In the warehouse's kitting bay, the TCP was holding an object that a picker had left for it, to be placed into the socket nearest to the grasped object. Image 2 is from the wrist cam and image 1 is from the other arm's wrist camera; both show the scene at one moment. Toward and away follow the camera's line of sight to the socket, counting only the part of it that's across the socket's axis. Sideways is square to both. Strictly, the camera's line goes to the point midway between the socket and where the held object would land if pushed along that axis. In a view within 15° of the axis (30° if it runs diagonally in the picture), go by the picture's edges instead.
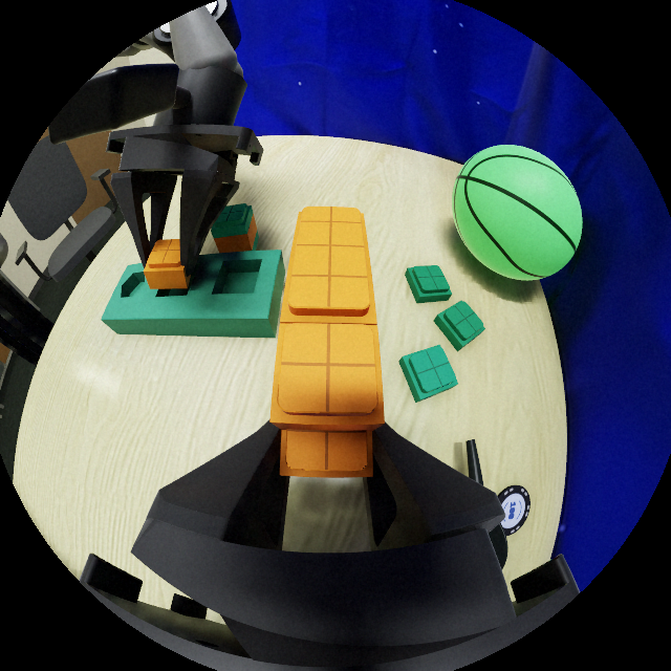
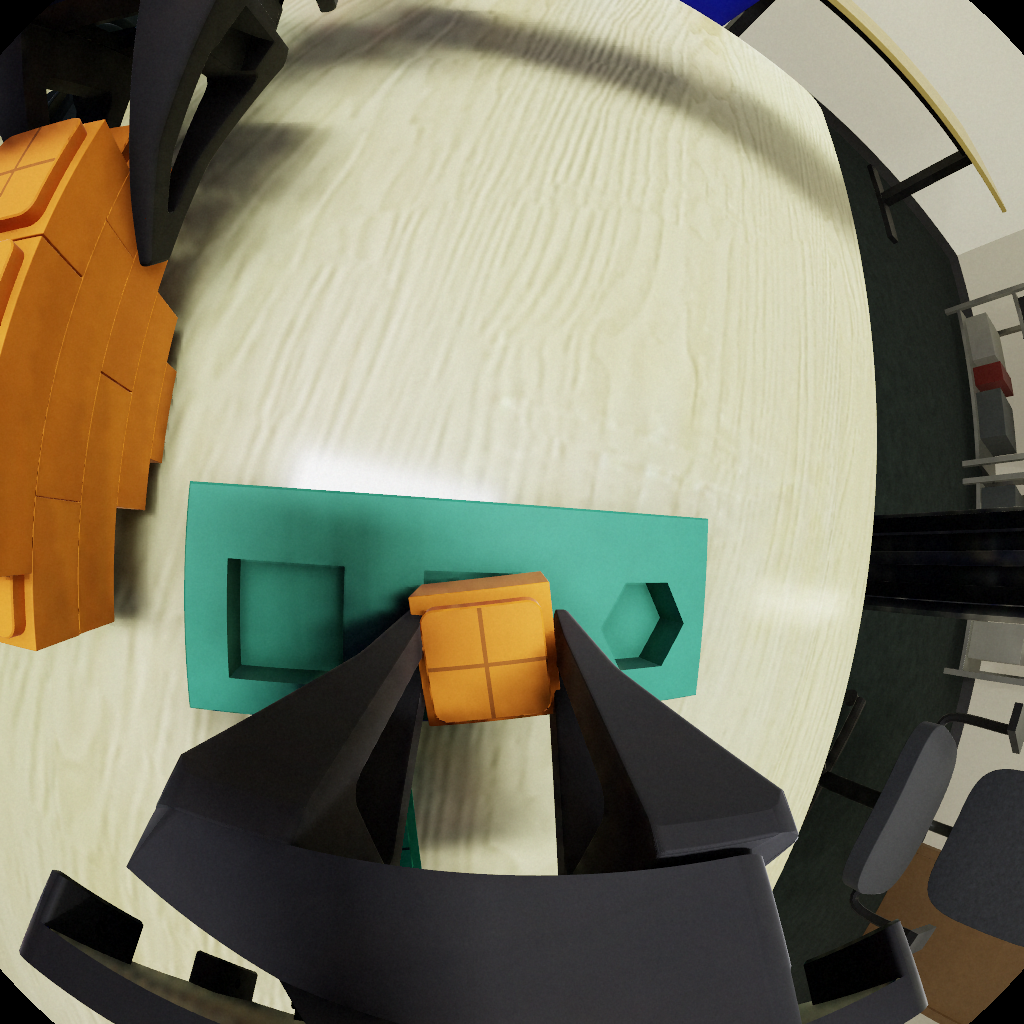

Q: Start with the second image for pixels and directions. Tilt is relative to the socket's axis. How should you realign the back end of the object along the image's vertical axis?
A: Tilt it up
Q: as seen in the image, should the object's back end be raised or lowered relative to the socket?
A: it should be raised.
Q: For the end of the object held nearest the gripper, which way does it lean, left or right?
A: left
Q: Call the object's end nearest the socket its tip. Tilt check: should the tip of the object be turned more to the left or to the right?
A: left
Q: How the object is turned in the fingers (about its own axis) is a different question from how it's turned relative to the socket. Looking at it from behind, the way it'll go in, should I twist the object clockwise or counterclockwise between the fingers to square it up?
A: clockwise
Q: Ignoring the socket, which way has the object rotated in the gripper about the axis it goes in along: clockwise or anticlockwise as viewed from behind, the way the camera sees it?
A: anticlockwise
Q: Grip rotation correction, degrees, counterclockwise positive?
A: -10°
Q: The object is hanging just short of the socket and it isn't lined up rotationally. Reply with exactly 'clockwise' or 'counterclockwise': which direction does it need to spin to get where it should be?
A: clockwise
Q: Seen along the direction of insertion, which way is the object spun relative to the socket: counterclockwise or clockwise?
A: It's spun counterclockwise.
